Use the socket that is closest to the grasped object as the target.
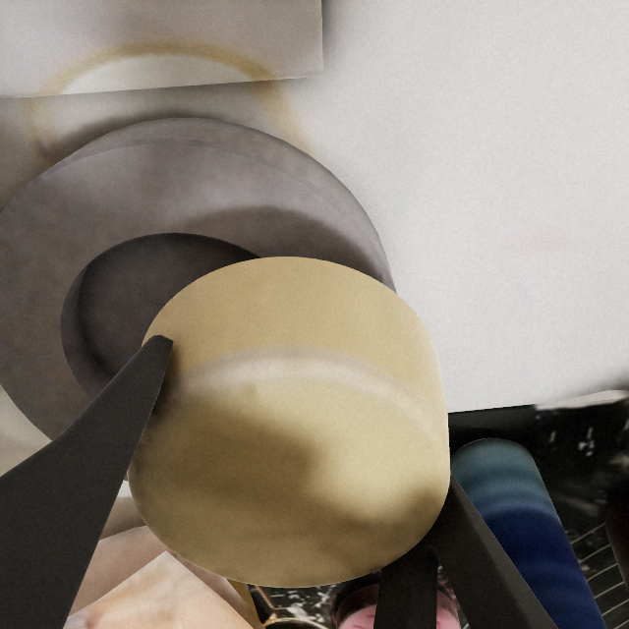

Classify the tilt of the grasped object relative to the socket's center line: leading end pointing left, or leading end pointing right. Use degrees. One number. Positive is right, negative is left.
-1
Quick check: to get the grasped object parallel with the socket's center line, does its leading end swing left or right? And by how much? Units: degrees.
1° right
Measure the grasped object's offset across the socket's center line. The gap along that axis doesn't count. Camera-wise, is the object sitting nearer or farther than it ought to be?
nearer
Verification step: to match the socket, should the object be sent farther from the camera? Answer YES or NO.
YES
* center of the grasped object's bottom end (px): (290, 392)
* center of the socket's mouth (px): (193, 354)
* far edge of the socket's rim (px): (179, 447)
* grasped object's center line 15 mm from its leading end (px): (289, 441)
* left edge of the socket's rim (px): (59, 328)
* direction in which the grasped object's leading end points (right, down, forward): [-0.02, -0.51, 0.86]
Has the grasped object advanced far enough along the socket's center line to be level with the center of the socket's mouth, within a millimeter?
no
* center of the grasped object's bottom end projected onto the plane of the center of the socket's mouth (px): (294, 334)
